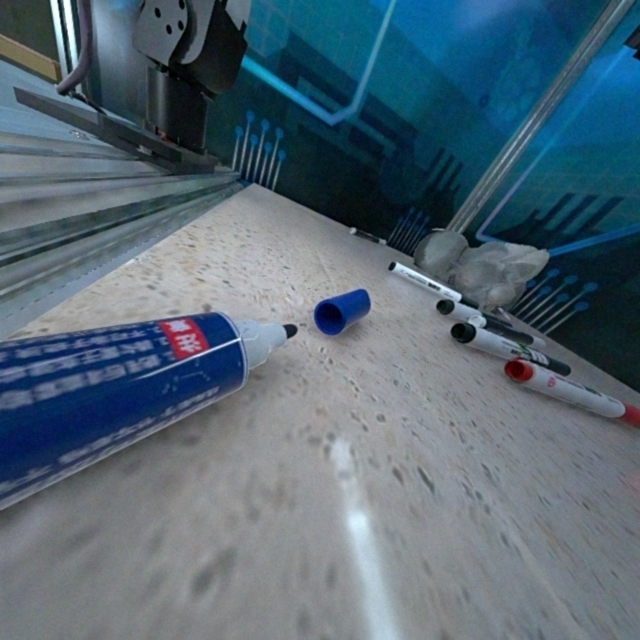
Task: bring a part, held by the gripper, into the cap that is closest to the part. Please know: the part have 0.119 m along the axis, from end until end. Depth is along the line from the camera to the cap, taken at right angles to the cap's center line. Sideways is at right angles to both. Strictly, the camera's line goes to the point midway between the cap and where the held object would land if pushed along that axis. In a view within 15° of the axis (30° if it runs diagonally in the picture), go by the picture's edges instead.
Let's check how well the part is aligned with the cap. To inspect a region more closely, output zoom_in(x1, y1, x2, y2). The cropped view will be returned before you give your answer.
zoom_in(190, 230, 390, 430)
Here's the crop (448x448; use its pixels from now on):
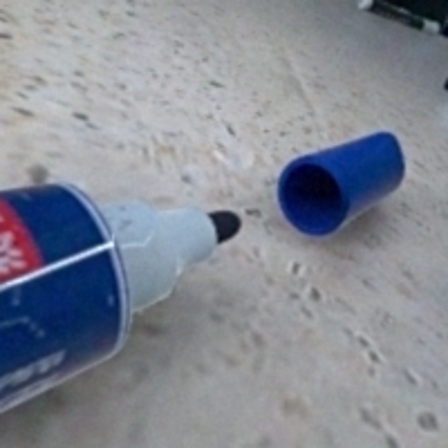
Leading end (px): (238, 220)
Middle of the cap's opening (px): (311, 196)
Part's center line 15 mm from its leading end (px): (150, 248)
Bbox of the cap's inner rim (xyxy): [282, 163, 341, 228]
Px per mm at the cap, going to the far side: 4.5
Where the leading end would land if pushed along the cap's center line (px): (314, 187)
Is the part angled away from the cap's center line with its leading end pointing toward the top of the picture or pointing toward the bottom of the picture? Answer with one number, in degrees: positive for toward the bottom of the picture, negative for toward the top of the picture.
5
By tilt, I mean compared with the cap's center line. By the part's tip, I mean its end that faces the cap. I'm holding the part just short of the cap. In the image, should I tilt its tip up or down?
Up
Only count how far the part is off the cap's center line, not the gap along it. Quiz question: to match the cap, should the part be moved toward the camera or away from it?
Away from it
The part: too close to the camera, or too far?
Too close
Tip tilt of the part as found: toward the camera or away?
As found, the tip is tilted 3° toward the camera.
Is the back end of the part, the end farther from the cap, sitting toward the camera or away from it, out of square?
Away from it
